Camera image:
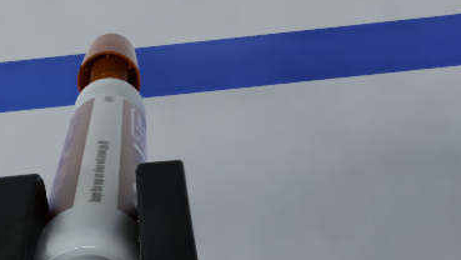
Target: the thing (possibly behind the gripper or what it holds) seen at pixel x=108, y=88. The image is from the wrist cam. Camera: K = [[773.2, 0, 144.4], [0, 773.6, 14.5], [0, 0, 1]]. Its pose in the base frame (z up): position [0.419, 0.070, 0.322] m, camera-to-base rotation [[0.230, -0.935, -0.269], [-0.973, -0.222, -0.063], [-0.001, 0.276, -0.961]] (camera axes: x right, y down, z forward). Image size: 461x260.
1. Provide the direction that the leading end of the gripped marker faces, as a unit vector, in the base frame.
[-0.14, -0.02, -0.99]
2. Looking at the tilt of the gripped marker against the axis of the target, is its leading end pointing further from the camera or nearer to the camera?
Further
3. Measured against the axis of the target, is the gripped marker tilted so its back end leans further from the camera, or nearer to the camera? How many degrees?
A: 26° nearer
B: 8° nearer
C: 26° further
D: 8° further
B
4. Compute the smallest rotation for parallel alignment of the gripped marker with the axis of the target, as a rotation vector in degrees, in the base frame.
[1, -8, 0]
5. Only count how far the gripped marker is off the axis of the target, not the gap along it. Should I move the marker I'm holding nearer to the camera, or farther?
I should move it farther.
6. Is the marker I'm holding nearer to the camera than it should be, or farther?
It's nearer than it should be.
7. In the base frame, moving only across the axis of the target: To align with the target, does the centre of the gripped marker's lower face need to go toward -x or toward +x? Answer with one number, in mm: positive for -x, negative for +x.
+3.9
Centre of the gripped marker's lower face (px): (109, 112)
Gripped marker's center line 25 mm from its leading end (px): (106, 143)
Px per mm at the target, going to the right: 3.6
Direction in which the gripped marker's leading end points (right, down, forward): [-0.02, -0.14, 0.99]
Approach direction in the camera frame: [0.00, -0.28, 0.96]
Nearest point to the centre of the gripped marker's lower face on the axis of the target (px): (103, 125)
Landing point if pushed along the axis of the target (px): (113, 76)
